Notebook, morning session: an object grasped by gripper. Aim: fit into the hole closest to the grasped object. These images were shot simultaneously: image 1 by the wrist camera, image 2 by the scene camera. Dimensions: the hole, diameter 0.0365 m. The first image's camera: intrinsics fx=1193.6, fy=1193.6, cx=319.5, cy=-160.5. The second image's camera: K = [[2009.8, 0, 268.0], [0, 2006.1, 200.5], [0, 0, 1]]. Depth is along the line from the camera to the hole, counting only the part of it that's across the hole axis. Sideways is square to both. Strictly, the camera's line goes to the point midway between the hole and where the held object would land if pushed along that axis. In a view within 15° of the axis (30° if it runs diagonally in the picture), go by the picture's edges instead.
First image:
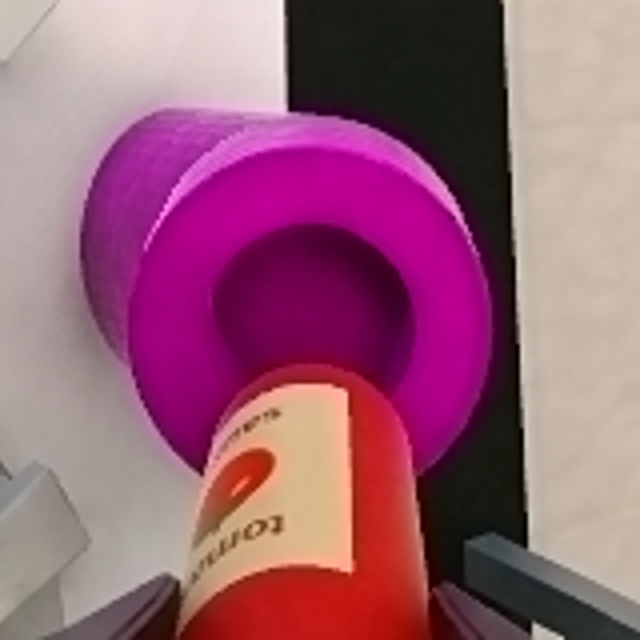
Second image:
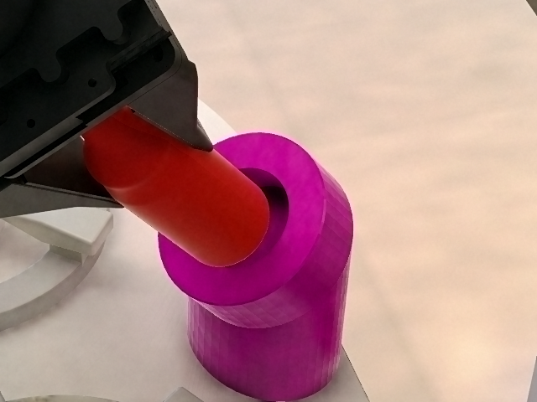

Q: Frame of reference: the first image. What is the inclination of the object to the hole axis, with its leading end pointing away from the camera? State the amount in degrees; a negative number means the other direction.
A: 0

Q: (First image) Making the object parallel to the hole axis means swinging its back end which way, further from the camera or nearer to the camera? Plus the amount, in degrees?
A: 0°

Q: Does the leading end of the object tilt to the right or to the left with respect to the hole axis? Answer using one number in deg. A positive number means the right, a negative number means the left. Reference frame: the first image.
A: 1

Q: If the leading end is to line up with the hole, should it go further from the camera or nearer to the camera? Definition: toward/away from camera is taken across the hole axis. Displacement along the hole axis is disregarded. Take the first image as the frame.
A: Nearer
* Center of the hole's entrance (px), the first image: (309,329)
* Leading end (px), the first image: (310,459)
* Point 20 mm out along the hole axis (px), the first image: (308,380)
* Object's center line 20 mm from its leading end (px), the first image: (308,532)
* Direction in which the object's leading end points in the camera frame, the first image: [0.01, 0.01, 1.00]
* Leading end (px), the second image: (228,223)
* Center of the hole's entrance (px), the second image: (239,217)
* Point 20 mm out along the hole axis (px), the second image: (212,194)
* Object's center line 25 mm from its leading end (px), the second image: (192,195)
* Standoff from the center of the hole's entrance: 19 mm
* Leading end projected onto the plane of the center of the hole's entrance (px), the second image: (254,244)
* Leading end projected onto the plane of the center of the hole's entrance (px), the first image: (311,402)
